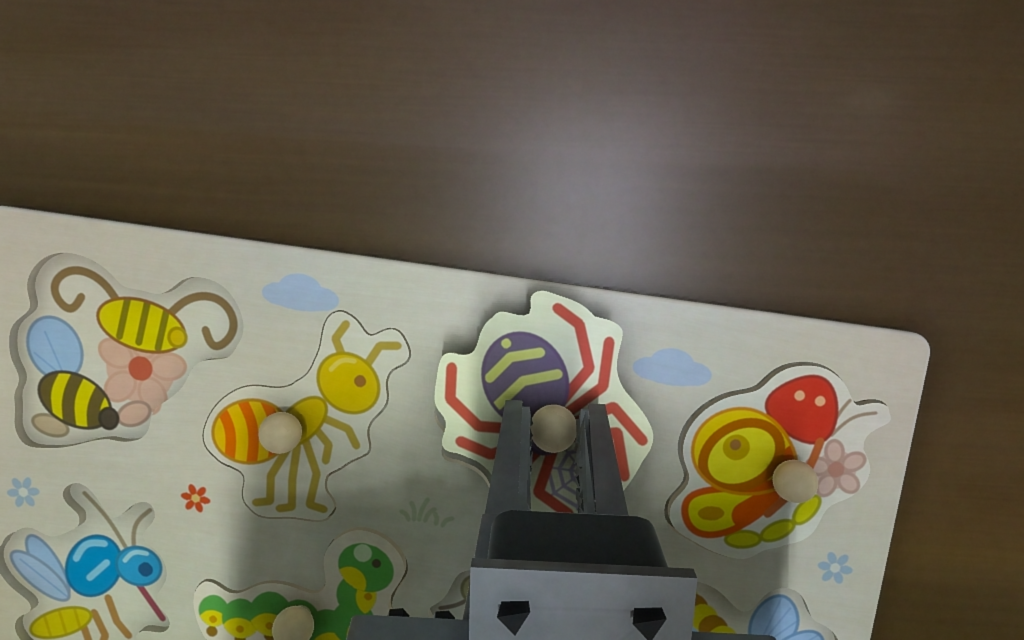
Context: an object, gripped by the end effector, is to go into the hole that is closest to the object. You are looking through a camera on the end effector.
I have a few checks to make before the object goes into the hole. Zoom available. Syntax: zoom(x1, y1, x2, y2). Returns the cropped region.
zoom(290, 220, 710, 640)
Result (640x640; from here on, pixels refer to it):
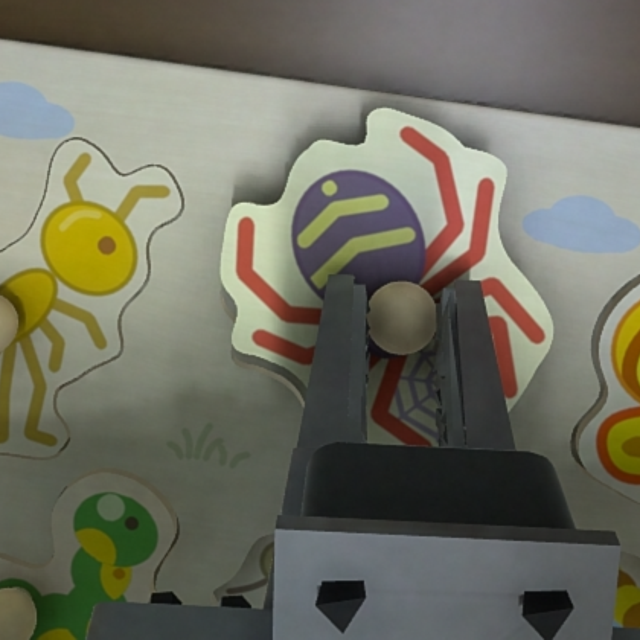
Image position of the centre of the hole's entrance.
(373, 313)
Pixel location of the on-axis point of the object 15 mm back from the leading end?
(393, 298)
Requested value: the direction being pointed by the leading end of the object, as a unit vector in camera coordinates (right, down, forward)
[0.01, 0.01, 1.00]
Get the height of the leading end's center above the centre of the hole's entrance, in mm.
19.9 mm
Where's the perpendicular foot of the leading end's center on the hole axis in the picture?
(373, 342)
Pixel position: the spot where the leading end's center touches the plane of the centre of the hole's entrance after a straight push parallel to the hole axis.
(389, 263)
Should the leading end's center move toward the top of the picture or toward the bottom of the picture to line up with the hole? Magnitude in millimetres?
Down, 10.5 mm
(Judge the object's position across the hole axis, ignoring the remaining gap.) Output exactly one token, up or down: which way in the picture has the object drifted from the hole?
up
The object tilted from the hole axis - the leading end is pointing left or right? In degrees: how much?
Left, 1°
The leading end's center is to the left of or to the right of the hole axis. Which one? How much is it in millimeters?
Right, 3.1 mm
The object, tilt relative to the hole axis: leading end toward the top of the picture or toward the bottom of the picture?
Down
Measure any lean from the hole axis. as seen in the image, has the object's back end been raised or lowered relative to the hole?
it's been raised.
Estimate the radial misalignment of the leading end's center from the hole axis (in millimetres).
10.9 mm
